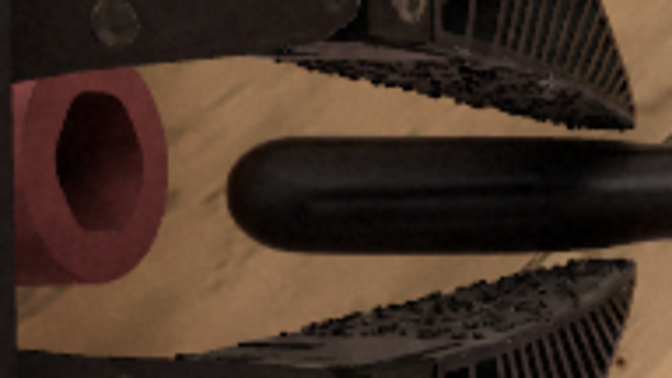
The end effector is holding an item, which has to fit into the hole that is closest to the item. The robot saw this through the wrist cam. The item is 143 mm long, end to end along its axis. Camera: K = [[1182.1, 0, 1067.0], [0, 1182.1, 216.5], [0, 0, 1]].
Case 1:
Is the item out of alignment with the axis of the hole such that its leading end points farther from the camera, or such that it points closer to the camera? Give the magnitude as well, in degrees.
1° closer

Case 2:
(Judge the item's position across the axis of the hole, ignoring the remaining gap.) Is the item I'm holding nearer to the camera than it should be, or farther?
It's farther than it should be.

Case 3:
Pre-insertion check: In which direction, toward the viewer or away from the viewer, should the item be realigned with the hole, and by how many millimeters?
Toward the viewer, 8.2 mm

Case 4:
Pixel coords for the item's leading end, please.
(232, 193)

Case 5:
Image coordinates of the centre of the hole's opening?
(102, 163)

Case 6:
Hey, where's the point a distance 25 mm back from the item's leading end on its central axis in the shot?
(405, 193)

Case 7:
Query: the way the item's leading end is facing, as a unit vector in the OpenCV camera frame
[-0.98, 0.01, -0.20]

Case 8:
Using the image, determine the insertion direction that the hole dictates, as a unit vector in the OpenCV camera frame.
[-0.98, 0.02, -0.19]

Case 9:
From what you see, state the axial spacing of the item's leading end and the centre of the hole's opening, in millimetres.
13.5

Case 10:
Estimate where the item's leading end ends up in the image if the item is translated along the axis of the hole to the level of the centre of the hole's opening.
(135, 195)

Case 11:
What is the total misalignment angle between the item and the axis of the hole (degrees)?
1

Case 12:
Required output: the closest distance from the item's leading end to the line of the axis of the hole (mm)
9.6
